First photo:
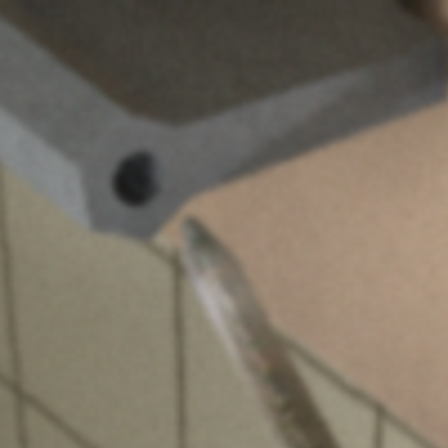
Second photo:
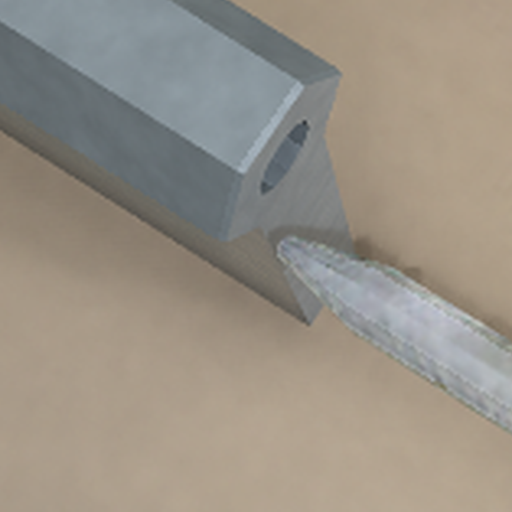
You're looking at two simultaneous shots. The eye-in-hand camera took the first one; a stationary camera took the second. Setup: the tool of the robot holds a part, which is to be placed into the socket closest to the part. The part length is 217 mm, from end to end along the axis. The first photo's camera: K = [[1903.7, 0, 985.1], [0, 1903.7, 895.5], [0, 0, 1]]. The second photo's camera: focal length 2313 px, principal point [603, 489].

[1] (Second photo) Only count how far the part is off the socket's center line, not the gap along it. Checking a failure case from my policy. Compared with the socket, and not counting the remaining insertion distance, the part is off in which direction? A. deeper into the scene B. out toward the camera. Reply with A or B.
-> A
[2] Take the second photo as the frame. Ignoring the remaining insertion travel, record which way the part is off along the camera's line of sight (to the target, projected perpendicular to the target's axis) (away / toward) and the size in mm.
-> Away, 2.4 mm
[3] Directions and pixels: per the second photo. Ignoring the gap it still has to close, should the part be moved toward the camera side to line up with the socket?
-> Yes
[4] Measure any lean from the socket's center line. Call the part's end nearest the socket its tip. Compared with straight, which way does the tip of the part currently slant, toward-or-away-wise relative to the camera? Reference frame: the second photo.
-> Away from the camera
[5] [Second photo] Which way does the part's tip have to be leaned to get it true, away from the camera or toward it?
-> Toward
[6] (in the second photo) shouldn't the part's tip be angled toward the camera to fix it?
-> yes
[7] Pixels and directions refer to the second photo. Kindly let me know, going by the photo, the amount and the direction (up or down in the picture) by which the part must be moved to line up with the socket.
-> Up, 5.4 mm
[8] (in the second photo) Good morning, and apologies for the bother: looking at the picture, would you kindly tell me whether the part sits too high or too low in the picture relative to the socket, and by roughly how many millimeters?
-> Too low, by 5.4 mm
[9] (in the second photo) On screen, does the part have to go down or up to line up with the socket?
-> Up
